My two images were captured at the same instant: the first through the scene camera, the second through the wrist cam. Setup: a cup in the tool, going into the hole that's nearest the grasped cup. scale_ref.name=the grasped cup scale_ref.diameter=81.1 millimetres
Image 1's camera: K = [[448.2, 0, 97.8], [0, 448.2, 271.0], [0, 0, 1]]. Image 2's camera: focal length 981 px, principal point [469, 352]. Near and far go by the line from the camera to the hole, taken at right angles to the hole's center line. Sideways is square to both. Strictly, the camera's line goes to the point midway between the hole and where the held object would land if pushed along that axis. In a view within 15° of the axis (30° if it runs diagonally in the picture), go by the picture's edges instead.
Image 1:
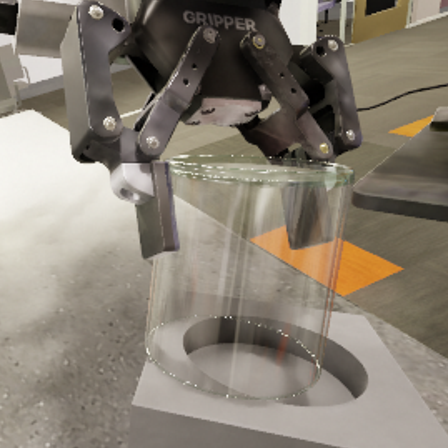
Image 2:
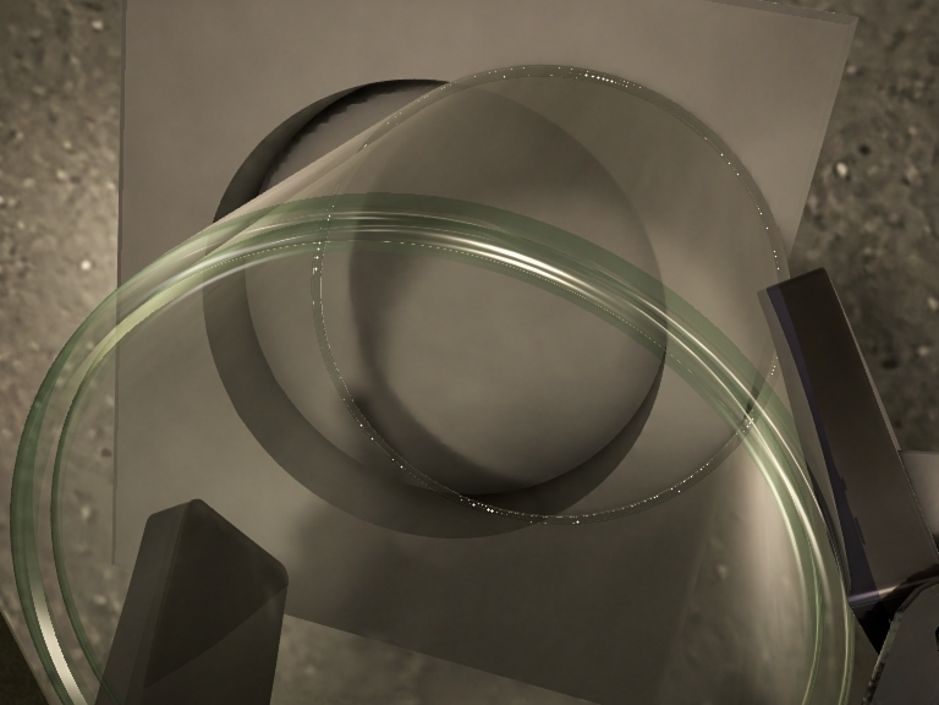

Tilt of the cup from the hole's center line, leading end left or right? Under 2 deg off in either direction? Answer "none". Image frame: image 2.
none
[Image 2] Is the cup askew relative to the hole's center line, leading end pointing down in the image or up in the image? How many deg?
up, 1 deg
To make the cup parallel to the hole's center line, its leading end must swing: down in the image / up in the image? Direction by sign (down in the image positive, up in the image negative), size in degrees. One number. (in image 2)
1
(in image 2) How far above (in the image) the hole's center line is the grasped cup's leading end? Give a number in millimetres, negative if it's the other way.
4.7
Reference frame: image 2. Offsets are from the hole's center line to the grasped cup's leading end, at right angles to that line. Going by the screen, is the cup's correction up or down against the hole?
The correction is down on the screen.
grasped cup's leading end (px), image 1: [228, 352]
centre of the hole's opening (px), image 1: [270, 352]
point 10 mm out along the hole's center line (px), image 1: [273, 334]
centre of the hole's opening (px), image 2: [422, 327]
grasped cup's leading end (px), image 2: [540, 311]
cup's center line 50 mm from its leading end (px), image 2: [483, 438]
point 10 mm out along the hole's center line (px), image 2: [406, 346]
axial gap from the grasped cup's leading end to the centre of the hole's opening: 0.7 mm
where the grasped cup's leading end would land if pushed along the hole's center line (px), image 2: [541, 310]
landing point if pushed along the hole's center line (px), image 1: [228, 353]
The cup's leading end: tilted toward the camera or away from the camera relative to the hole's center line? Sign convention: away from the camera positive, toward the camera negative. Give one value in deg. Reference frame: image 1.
0
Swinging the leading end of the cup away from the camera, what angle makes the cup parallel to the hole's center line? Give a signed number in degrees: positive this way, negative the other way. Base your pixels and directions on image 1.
0
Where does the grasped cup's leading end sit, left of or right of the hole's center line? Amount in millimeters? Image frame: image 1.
left, 18.9 mm
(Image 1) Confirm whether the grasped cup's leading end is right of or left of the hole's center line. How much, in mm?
left, 18.9 mm
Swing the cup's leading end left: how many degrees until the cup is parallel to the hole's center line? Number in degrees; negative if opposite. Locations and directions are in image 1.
1
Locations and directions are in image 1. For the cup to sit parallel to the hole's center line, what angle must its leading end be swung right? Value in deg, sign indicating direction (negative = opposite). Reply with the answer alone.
-1
